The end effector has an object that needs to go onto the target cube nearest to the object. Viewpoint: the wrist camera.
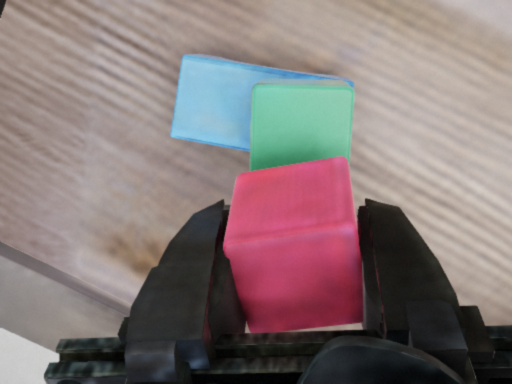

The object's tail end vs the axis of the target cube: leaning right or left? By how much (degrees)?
Right, 1.4°
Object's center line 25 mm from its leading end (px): (299, 271)
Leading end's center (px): (299, 209)
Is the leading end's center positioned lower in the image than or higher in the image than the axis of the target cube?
Lower
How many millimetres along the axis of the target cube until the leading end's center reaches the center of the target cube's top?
Can't tell exactly when looking along the axis: probably 5 to 22 mm. A side view would settle it.
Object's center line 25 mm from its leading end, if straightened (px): (297, 240)
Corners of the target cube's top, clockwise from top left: (250, 82), (356, 85), (349, 188), (248, 184)
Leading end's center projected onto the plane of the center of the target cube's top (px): (300, 197)
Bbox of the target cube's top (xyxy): [248, 82, 356, 188]
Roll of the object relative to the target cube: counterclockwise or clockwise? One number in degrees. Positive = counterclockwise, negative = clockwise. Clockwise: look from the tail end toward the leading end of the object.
12.0
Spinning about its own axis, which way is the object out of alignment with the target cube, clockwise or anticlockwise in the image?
It's out anticlockwise.
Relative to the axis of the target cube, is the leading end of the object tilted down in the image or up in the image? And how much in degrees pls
Up, 19.5°
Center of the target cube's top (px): (300, 136)
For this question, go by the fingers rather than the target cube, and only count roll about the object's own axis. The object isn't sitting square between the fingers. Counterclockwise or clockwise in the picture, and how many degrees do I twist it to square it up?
Clockwise, 6.1°
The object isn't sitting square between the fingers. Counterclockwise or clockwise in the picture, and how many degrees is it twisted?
Counterclockwise, 6.1°
